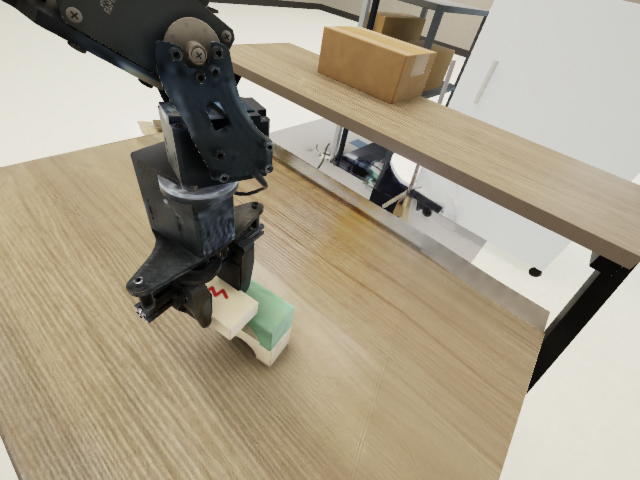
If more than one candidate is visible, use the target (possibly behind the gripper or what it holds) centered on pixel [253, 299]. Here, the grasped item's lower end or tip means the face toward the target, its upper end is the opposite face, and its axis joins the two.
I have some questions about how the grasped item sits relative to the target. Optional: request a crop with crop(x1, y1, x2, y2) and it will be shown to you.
crop(60, 130, 350, 420)
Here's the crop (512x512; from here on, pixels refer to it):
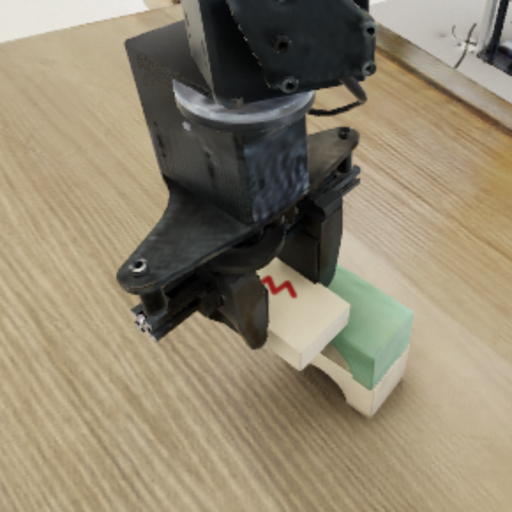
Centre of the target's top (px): [341, 298]
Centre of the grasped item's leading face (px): [272, 307]
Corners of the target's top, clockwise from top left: [266, 285], [314, 246], [415, 311], [374, 359]
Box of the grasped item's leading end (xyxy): [195, 252, 348, 372]
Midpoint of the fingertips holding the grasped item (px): [275, 305]
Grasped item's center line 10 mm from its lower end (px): [272, 294]
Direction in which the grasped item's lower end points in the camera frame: [-0.21, 0.71, 0.67]
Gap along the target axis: 2 mm
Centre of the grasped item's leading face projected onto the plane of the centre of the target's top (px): [272, 311]
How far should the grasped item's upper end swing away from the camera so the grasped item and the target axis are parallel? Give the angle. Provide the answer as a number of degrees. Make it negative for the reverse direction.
2
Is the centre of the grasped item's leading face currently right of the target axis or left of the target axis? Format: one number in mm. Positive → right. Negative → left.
-30
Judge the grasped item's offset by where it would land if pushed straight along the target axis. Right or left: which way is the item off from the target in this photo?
It's off to the left.
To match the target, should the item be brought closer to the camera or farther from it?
Farther
